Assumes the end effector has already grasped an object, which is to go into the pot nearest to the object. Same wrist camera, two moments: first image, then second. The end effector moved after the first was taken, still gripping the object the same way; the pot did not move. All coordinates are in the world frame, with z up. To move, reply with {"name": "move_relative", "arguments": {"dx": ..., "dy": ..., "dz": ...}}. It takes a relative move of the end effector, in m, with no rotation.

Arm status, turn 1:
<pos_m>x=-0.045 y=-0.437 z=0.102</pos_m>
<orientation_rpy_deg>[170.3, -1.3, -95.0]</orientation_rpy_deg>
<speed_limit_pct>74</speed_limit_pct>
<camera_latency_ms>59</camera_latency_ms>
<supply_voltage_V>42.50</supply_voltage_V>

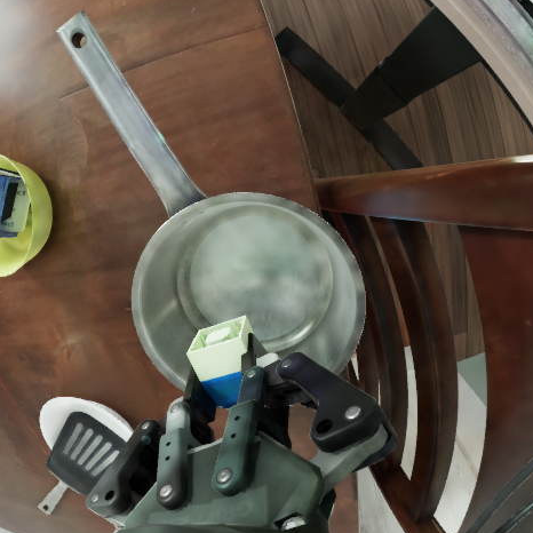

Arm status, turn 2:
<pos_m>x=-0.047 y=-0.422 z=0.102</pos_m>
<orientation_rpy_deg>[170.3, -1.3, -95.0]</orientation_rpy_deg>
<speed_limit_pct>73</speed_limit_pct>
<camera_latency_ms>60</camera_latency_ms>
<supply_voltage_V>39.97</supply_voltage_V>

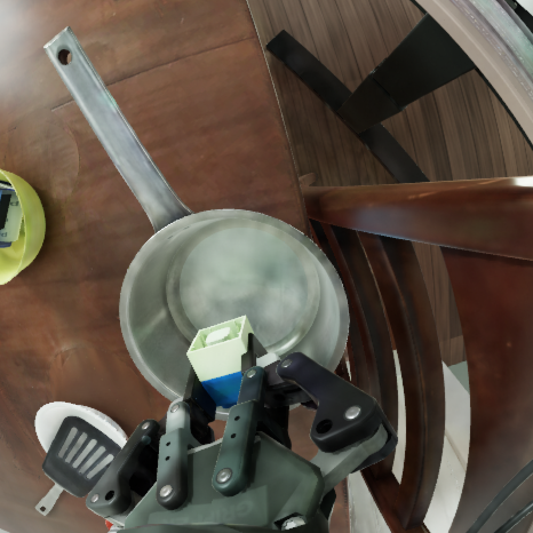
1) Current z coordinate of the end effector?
0.102
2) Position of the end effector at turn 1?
x=-0.045 y=-0.437 z=0.102
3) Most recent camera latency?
60 ms
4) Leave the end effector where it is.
{"name": "move_relative", "arguments": {"dx": 0.000, "dy": 0.000, "dz": 0.000}}
